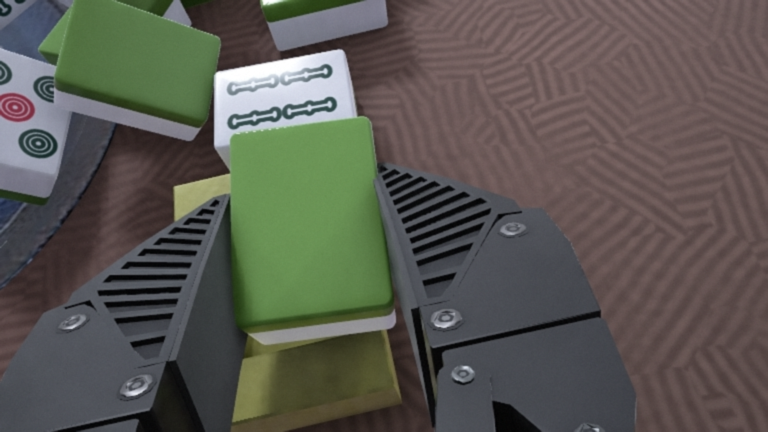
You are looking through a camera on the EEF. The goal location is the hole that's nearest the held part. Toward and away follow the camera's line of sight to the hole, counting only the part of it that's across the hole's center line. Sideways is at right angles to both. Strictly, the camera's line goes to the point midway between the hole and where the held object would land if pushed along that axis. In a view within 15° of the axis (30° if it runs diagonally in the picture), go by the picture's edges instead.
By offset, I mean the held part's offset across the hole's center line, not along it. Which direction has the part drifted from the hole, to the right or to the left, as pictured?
It has drifted to the right.

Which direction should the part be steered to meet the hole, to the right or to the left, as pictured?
It should be steered to the left.

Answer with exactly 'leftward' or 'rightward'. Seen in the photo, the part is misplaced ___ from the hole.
rightward

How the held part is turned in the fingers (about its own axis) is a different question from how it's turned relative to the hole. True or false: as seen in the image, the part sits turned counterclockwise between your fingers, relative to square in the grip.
False

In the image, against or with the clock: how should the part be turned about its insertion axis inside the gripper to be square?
against the clock

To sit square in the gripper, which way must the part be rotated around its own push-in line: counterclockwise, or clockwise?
It must be rotated counterclockwise, by 5 degrees.

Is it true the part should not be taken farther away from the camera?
No

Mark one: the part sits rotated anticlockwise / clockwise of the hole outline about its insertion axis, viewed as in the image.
clockwise

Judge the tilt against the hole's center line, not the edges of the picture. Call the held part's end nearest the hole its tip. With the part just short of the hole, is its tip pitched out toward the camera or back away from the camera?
Back away from the camera
